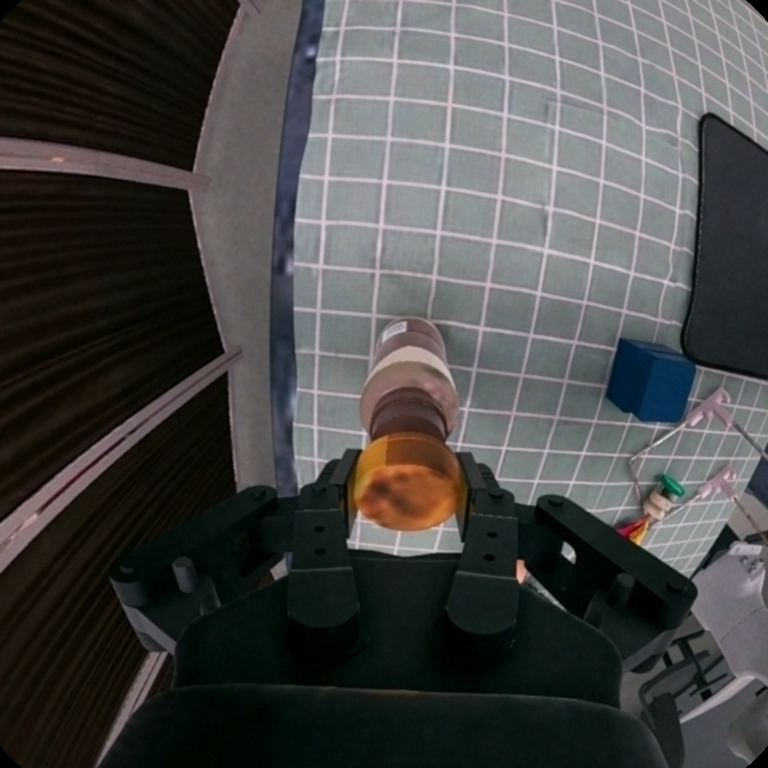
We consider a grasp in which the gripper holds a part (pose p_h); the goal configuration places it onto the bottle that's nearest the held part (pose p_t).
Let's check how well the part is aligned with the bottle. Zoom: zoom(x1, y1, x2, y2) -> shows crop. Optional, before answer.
zoom(280, 310, 500, 530)
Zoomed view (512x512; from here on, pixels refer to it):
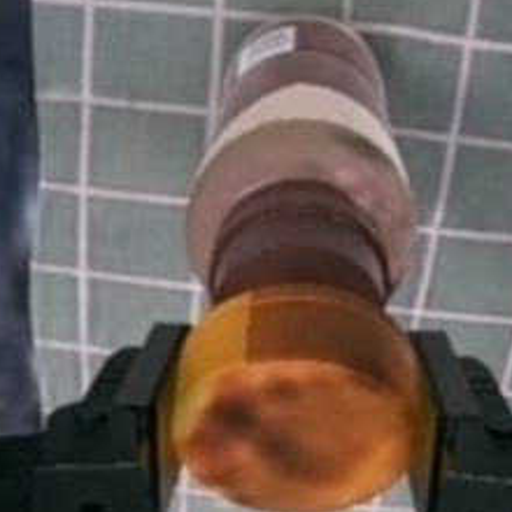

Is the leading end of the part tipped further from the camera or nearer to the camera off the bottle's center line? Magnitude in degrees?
nearer, 10°

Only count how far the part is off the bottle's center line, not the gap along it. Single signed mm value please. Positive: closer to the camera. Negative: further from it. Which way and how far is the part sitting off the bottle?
3.6
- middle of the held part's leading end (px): [298, 374]
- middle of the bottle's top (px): [298, 323]
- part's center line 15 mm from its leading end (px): [295, 441]
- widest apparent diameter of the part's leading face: 234 px
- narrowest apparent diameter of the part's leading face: 165 px
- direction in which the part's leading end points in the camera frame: [0.07, -0.52, 0.85]
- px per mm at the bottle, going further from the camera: 4.4
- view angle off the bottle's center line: 31°
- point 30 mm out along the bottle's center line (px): [296, 418]
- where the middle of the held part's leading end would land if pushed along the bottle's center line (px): [299, 307]
